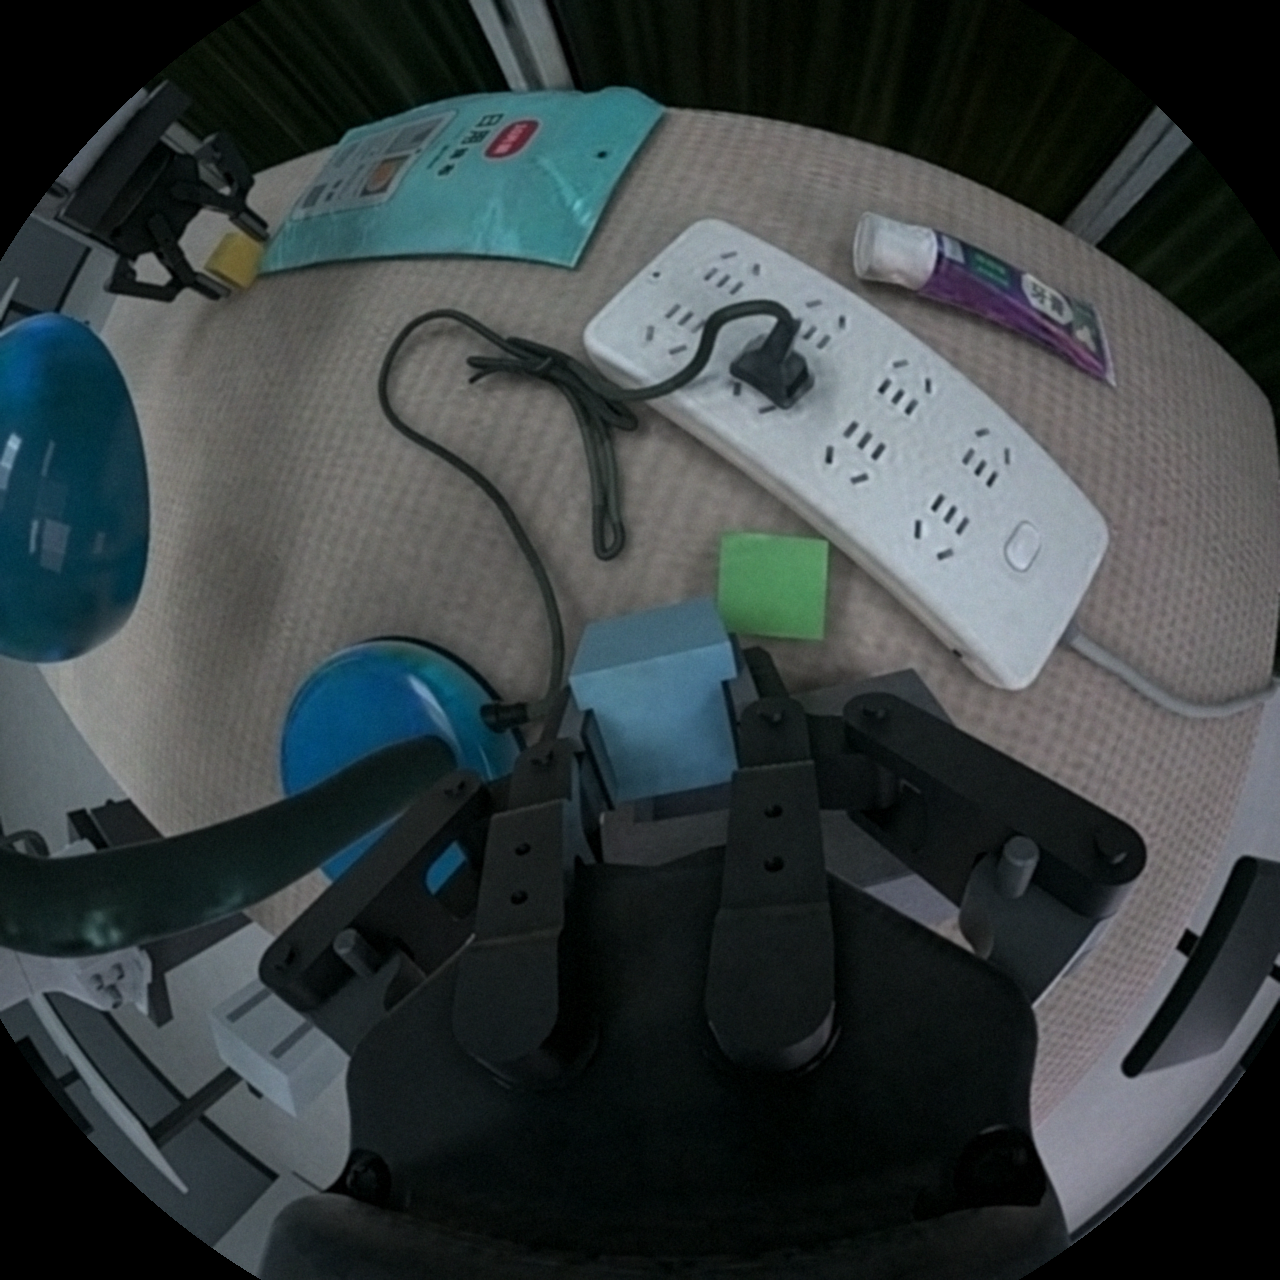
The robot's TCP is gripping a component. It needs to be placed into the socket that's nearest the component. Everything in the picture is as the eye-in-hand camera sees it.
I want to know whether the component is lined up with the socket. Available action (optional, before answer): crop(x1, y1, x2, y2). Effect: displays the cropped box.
crop(510, 580, 900, 970)
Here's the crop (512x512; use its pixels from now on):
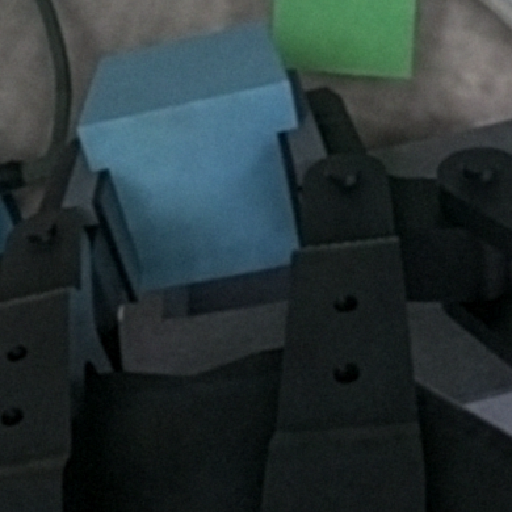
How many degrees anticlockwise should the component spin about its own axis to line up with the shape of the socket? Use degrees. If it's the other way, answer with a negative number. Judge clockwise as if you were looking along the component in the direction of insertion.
-2
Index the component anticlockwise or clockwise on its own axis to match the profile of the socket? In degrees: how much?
2 degrees clockwise
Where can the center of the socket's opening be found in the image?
(245, 249)
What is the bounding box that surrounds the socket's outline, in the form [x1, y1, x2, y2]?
[161, 186, 339, 320]
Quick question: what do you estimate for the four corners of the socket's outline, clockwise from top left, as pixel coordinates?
(168, 214), (315, 186), (339, 290), (161, 320)
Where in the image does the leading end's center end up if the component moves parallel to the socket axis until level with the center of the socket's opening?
(236, 275)
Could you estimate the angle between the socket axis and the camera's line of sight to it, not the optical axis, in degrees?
49
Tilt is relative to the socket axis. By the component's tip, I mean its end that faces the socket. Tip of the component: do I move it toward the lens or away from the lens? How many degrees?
Away from the lens, 4°
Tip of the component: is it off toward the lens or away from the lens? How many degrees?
Toward the lens, 4°
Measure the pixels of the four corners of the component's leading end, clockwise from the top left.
(144, 197), (295, 166), (321, 257), (135, 293)
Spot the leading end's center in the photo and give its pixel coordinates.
(223, 225)
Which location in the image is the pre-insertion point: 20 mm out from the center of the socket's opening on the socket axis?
(227, 180)
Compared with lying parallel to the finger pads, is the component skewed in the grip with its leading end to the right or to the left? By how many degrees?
0 degrees
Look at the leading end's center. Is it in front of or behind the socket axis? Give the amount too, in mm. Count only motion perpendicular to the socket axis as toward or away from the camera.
7.6 mm in front
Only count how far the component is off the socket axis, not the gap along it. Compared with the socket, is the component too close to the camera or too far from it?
Too close
